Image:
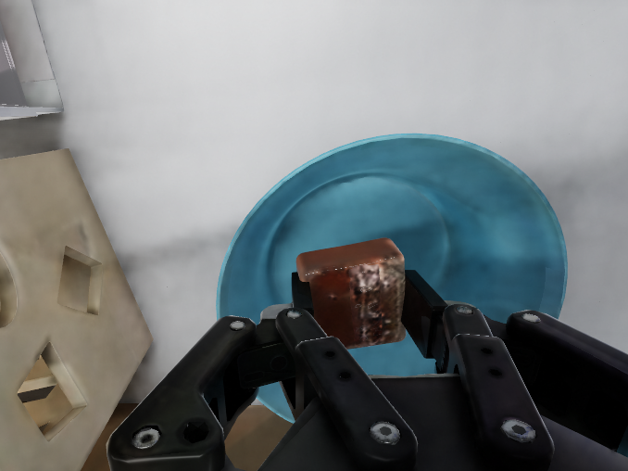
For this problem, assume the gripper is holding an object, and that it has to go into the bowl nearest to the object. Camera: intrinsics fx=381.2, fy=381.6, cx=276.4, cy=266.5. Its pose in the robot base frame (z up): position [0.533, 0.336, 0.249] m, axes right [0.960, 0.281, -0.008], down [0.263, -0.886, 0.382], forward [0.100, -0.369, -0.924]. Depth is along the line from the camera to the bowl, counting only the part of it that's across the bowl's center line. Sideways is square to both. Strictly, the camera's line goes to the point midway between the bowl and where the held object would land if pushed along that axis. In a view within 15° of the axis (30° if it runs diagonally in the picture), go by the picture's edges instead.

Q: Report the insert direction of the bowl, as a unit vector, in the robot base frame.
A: [0.00, 0.00, -1.00]
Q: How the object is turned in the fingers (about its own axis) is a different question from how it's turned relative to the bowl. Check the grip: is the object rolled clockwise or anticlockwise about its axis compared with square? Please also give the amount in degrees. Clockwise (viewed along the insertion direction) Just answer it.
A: Anticlockwise, 9°
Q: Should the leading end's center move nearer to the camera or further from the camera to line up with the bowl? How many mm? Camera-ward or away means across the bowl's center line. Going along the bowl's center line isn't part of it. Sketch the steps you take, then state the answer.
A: Leading end at (346, 289), bowl at (387, 313)
Gap along the axis ≈ 13.3 mm
Pushed straight in, it lands at (342, 277)
Its miss has a component of 50.8 px nearer to the camera
Scale that way ≈ 1.75 px/mm
Offset = 50.8 / 1.75 = 29.0 mm
=> Further, 29.0 mm
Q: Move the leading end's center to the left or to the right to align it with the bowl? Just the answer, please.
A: Right
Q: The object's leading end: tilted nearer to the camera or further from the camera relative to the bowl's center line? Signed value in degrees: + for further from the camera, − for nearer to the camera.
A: -3
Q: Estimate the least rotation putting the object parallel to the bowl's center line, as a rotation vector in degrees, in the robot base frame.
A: [-3, -1, 0]
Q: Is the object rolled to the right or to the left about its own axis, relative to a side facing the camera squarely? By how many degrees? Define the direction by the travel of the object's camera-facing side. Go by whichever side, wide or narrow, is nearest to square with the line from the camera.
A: Right, 10°
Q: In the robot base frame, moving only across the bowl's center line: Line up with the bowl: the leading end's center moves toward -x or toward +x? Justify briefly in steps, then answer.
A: Move to the right ≈ 12.9 mm, along [0.73, 0.68, 0.00]
Move further from the camera ≈ 29.0 mm, along [0.68, -0.73, 0.00]
x: 12.9 × 0.73 + 29.0 × 0.68 = 29.1 mm
=> +x
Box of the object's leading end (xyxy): [291, 235, 397, 336]
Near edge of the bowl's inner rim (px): (319, 158)
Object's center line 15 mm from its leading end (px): (352, 306)
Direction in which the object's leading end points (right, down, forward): [0.00, -0.43, 0.90]
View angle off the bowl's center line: 33°
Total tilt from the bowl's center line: 3°
